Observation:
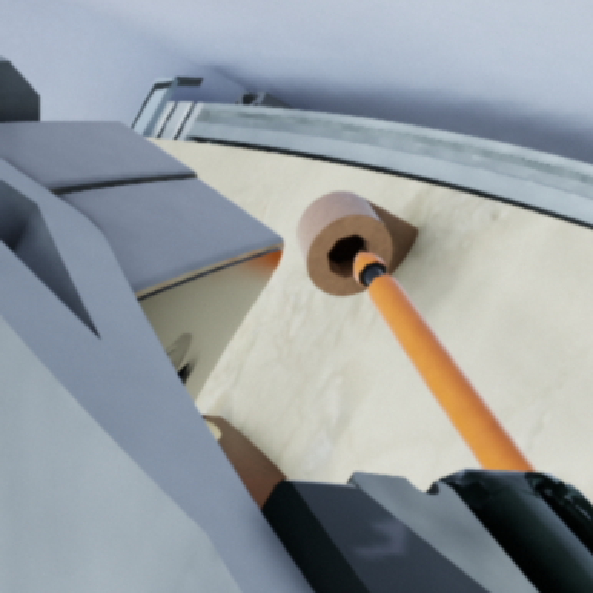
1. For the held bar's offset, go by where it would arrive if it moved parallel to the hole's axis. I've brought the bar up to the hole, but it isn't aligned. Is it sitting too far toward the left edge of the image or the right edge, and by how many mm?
The right edge, 2.5 mm

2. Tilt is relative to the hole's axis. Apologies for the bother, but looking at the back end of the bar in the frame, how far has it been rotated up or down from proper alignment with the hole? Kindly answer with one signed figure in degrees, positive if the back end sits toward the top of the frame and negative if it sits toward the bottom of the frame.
-9.1°

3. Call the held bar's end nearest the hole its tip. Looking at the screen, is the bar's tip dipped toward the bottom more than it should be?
No

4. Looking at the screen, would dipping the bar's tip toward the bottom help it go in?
Yes

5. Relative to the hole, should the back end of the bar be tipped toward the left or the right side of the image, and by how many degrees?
Toward the left side, 3.5 degrees

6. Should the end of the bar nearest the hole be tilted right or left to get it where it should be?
right

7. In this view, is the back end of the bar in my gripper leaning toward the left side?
No

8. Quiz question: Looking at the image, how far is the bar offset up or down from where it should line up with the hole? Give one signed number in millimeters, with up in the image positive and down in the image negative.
+2.7 mm

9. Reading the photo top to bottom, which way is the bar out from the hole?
Toward the top
